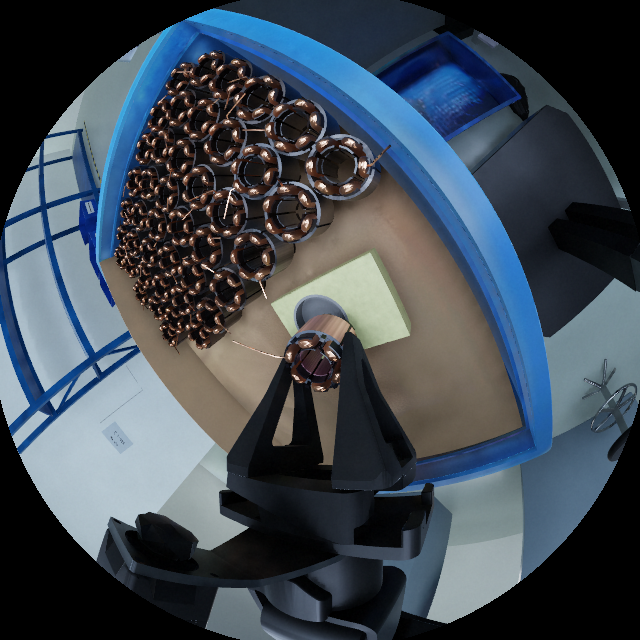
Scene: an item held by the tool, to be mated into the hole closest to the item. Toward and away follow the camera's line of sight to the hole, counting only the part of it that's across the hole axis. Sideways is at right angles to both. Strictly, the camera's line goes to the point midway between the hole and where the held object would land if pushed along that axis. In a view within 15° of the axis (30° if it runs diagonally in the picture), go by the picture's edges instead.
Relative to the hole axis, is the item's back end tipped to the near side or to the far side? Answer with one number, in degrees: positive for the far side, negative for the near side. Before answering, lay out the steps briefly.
If it were straight, the item would be seen about 39° from end-on
It's seen about 32° from end-on
Its back end leans 39 - 32 = 7° to the near side, so its leading end points to the far side
=> -7
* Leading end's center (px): (331, 338)
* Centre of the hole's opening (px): (320, 322)
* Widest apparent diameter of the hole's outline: 55 px
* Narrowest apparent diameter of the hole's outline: 44 px
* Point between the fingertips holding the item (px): (322, 343)
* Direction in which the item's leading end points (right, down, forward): [0.33, -0.37, 0.87]
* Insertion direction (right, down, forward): [0.38, -0.46, 0.80]
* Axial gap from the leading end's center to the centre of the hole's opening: 14.6 mm
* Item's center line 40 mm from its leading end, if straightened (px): (304, 379)
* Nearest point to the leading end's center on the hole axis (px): (311, 332)
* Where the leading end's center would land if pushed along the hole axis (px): (338, 327)
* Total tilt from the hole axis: 7 degrees
